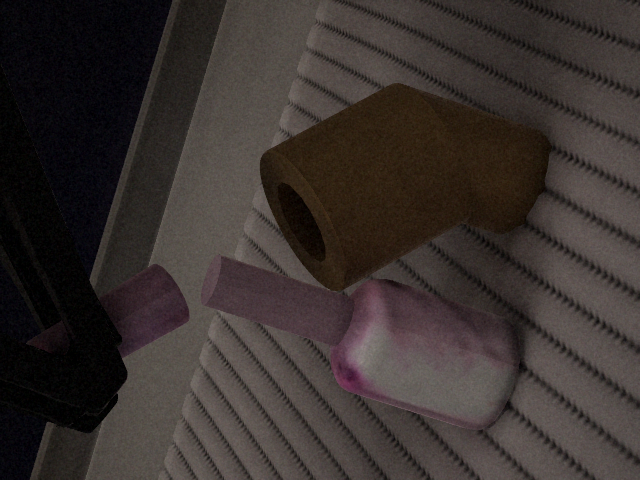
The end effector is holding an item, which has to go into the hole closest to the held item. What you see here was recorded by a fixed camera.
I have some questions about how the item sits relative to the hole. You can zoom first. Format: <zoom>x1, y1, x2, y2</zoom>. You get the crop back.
<zoom>60, 80, 370, 390</zoom>
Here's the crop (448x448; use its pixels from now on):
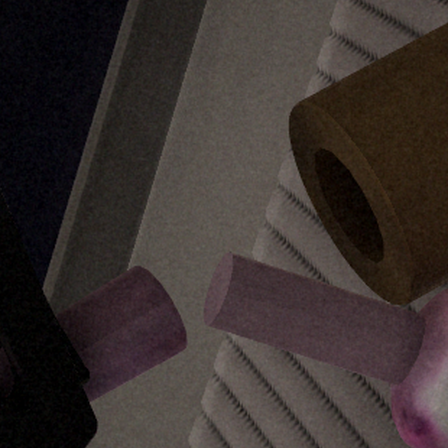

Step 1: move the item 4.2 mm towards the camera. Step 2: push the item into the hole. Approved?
Yes. It's already straight, so go ahead.
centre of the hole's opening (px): (349, 205)
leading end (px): (163, 306)
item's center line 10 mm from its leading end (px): (110, 337)
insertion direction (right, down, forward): [0.84, -0.46, 0.30]
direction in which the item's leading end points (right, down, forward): [0.82, -0.48, 0.32]
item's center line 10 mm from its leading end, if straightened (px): (109, 335)
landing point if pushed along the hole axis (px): (342, 208)
